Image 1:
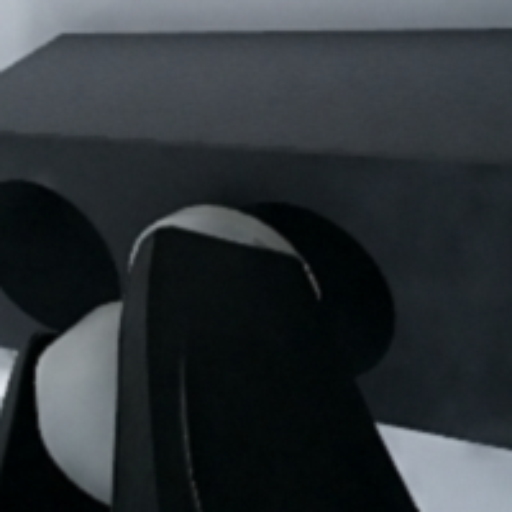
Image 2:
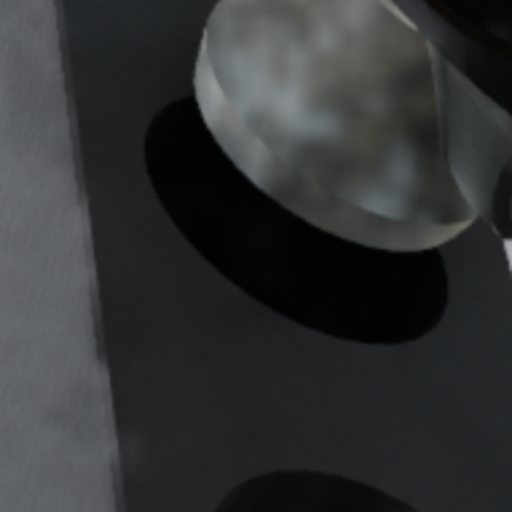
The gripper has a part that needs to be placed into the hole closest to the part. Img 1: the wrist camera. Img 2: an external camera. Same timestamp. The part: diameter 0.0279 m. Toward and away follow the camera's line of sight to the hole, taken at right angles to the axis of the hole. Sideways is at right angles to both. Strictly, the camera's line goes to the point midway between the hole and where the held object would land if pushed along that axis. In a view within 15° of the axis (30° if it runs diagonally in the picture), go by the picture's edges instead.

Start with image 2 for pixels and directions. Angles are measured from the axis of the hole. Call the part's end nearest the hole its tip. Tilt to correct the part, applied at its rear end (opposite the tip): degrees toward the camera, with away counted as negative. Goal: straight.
-3°
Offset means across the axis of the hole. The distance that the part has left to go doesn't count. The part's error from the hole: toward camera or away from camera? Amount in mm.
Away from camera, 7.7 mm.
